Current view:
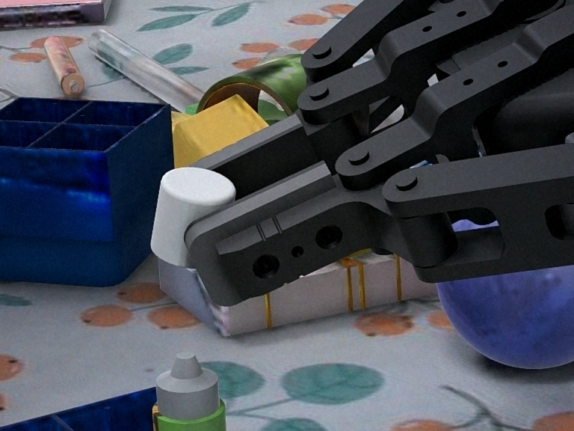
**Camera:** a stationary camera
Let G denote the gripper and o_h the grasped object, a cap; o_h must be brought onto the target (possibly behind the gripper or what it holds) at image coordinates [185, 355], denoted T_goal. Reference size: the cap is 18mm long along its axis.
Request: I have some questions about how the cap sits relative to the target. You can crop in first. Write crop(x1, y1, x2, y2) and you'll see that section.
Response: crop(100, 140, 350, 390)
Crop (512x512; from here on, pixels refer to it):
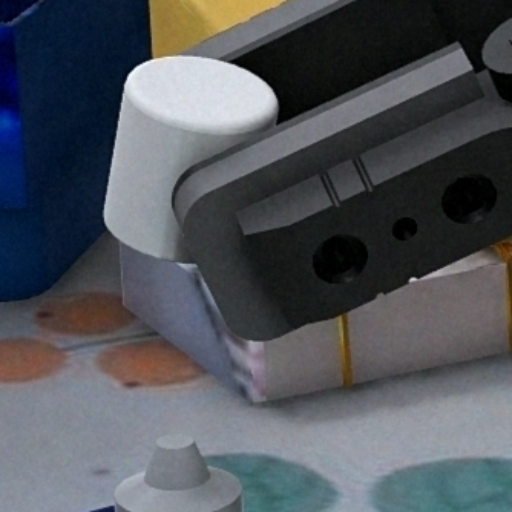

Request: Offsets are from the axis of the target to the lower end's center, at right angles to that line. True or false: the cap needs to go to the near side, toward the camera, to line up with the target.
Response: True

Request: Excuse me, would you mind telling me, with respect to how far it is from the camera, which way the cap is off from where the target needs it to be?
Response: Too far from the camera

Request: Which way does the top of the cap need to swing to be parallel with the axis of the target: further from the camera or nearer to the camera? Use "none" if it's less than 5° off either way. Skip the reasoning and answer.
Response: Further

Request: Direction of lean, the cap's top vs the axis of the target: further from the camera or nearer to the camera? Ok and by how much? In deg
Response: 8° nearer

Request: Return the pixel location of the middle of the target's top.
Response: (175, 441)

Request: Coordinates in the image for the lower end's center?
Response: (178, 227)

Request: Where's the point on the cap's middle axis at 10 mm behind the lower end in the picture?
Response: (192, 152)

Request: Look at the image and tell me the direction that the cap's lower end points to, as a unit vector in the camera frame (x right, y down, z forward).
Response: [-0.17, 0.88, 0.45]

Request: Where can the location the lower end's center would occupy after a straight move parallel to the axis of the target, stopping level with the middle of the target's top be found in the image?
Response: (191, 431)
